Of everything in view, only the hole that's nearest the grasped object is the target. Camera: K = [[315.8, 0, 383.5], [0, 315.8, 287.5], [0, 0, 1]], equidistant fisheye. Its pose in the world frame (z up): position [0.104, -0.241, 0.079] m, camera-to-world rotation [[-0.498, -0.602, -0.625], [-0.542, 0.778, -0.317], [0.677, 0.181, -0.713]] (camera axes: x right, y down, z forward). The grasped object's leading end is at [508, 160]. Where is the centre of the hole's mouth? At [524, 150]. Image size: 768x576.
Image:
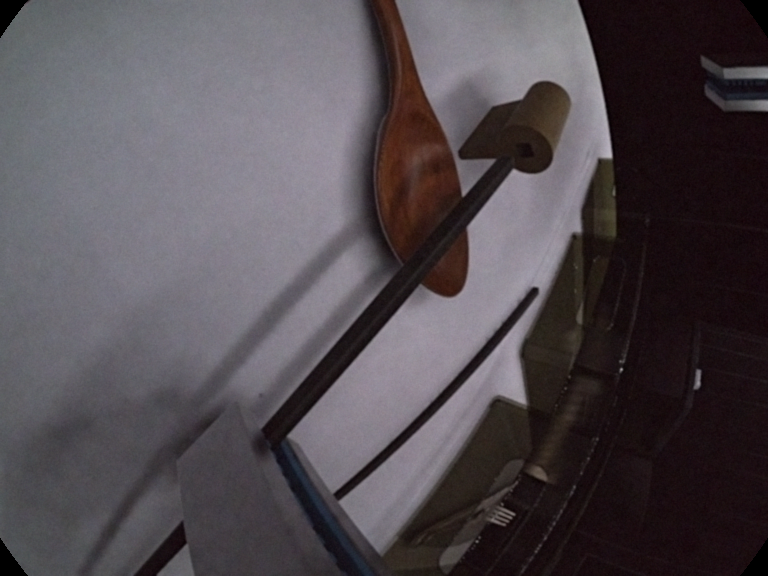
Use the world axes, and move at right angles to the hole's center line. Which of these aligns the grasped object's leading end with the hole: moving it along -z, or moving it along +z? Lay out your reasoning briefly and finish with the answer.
Move right ≈ 3.6 mm, along [-0.64, 0.00, 0.77]
Move to the far side ≈ -3.3 mm, along [-0.77, 0.00, -0.64]
z: 3.6 × 0.77 + -3.3 × -0.64 = 4.9 mm
Answer: +z
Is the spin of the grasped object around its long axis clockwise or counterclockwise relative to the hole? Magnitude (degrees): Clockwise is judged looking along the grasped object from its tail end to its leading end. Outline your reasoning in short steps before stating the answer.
Across its leading end, its midline runs from [501, 159] to [514, 161]
Matched to the hole, that would run from [501, 161] to [514, 160]
So it's rolled about 12° clockwise
Answer: Clockwise, 12°
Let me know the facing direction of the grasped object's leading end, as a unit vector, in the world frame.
[-0.12, -0.99, 0.03]
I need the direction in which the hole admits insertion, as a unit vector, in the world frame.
[0.00, -1.00, 0.00]
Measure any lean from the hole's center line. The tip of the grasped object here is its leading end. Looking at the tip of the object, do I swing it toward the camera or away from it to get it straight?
Toward
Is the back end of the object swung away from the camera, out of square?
No
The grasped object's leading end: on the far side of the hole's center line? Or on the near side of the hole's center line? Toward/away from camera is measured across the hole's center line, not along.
Far side
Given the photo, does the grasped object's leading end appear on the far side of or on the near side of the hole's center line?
Far side
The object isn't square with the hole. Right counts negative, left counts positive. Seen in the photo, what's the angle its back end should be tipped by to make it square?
-6°
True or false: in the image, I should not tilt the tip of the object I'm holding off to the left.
False
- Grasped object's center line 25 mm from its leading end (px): [478, 195]
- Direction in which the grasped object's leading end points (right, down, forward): [0.62, -0.70, 0.36]
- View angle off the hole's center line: 37°
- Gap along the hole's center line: 6.7 mm
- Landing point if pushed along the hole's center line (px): [513, 151]
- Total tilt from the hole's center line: 7°
